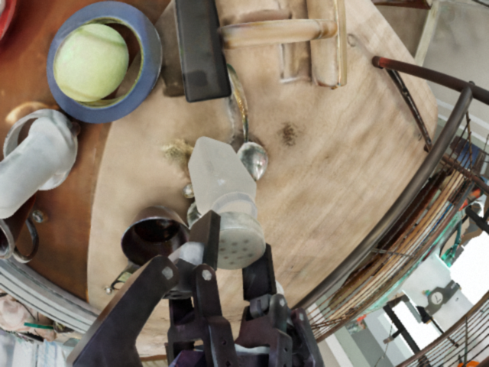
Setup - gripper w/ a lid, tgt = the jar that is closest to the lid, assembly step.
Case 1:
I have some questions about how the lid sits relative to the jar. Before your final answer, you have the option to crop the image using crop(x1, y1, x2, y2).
crop(170, 170, 290, 290)
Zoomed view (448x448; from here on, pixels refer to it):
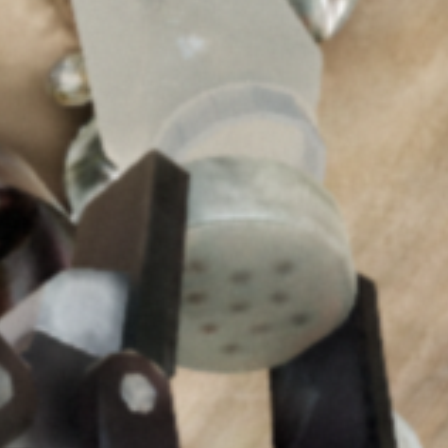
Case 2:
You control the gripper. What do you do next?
Tilt the lid's rear end 11.7° right and 3.9° away from the camera, pivoting on its leading end. Shift the lid 7.0 mm right and 9.3 mm away from the camera. Then guide it straight on.
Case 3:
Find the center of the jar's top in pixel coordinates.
(246, 181)
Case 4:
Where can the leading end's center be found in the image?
(229, 238)
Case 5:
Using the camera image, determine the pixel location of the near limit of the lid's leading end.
(195, 154)
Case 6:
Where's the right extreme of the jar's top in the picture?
(326, 148)
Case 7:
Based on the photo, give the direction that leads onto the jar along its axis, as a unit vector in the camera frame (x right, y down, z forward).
[-0.31, -0.53, 0.79]
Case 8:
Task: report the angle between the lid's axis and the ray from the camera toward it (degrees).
46.0°
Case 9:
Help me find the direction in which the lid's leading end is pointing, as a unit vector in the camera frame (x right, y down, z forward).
[-0.10, -0.55, 0.83]
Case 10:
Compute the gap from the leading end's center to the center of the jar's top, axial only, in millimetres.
20.8 mm
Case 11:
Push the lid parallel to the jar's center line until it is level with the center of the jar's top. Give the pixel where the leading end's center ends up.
(201, 163)
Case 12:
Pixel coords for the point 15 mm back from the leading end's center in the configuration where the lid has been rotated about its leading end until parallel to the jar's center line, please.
(254, 300)
